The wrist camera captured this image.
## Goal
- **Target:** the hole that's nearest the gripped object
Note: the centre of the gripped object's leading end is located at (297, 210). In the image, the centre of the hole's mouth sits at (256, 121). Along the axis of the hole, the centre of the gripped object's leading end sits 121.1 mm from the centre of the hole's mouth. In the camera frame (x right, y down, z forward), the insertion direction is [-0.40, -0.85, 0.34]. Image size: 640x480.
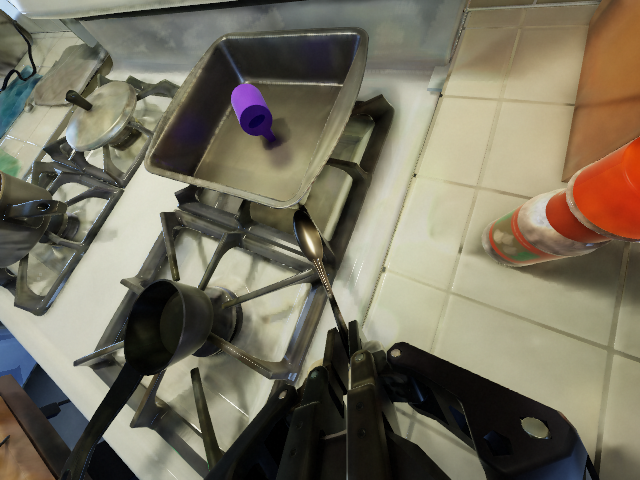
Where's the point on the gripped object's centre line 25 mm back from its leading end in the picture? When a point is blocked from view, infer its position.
(305, 231)
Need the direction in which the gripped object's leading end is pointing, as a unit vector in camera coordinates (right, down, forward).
[-0.36, -0.84, 0.40]
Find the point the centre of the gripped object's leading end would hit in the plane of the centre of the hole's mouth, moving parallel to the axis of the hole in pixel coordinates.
(260, 129)
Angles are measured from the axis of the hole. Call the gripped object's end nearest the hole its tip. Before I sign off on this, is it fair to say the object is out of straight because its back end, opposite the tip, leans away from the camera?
No
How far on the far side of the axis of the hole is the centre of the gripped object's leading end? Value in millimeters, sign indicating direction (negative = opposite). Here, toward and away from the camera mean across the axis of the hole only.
10.9
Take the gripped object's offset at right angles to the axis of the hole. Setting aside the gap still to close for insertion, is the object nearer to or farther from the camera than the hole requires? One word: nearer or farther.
farther
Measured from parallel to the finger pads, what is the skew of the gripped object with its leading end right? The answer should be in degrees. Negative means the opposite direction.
-1
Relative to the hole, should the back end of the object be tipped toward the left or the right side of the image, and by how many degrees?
Toward the right side, 2 degrees
